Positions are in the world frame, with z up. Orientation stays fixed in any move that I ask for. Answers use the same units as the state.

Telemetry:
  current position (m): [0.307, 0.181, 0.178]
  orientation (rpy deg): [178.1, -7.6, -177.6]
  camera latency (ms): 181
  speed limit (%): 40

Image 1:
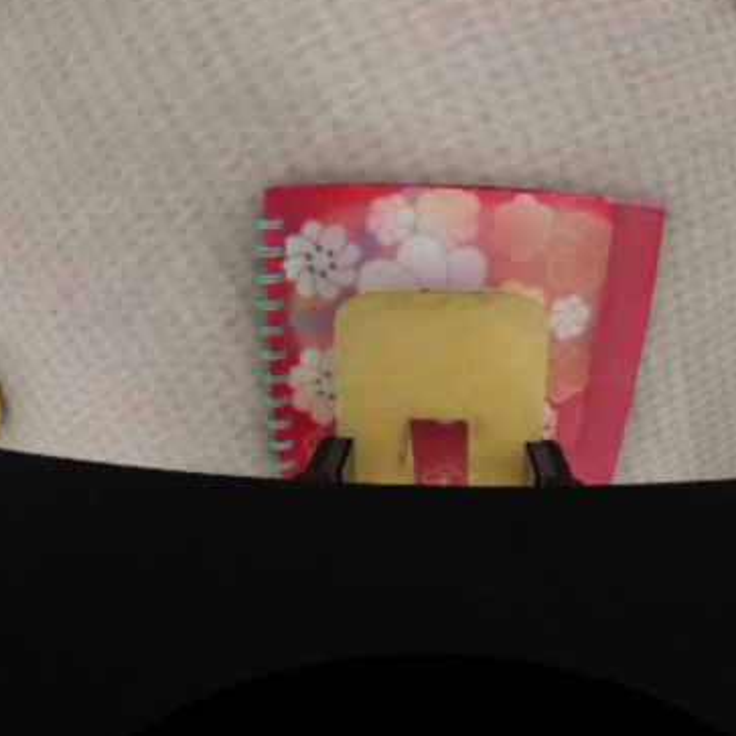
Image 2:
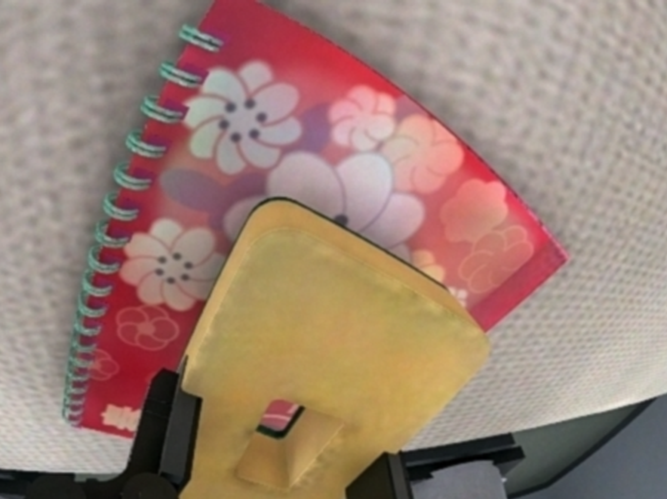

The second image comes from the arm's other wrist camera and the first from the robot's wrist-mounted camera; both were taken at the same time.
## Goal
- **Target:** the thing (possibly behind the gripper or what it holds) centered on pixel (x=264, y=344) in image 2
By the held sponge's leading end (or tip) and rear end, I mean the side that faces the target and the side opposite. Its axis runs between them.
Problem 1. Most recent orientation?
[178.1, -7.6, -177.6]
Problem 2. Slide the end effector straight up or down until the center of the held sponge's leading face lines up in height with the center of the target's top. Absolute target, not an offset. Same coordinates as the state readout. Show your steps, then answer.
Now at [0.307, 0.181, 0.178]
Move by [0.000, 0.000, -0.026]
x: 0.307 + 0.000 = 0.307
y: 0.181 + 0.000 = 0.181
z: 0.178 - 0.026 = 0.152
=> [0.307, 0.181, 0.152]
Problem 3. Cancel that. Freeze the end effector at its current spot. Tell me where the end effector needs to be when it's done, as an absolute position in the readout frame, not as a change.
[0.307, 0.181, 0.178]
